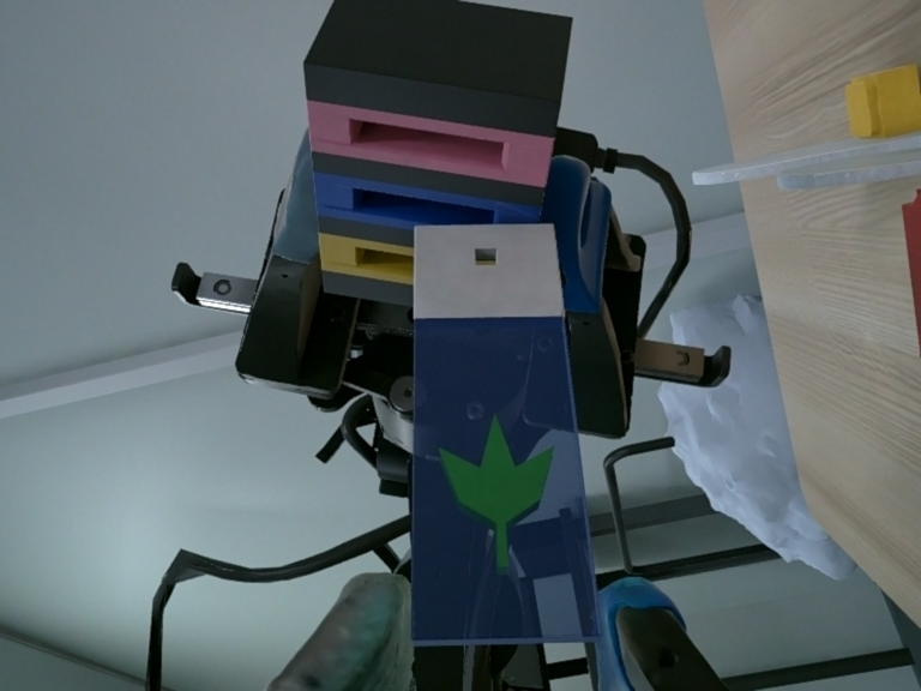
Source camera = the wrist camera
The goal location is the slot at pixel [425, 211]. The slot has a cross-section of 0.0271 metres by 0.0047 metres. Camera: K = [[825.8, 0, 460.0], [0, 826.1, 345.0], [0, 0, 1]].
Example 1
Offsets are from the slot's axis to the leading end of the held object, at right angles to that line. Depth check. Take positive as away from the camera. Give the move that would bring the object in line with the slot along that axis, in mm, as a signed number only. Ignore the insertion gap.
+3
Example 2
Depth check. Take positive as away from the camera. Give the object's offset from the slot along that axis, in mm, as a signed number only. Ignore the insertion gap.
-3
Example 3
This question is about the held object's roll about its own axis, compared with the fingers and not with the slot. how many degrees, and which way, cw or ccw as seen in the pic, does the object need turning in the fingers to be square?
2° ccw
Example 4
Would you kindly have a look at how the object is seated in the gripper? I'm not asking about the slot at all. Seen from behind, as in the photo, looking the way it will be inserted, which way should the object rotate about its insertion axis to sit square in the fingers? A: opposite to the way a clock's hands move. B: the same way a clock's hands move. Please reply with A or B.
A
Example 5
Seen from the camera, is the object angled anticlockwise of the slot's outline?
Yes
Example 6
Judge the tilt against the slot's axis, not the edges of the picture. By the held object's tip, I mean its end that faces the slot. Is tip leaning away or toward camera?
toward
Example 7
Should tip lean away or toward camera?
away
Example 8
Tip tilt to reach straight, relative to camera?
2° away from the camera.
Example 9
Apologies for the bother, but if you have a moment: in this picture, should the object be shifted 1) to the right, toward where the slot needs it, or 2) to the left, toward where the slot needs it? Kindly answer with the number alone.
2
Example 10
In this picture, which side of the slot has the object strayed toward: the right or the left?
It has strayed toward the right.
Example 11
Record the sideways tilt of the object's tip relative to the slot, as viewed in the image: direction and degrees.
Left, 11°
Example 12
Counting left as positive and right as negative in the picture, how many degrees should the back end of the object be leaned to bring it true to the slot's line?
11°
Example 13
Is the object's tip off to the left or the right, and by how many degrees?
The left, 11°
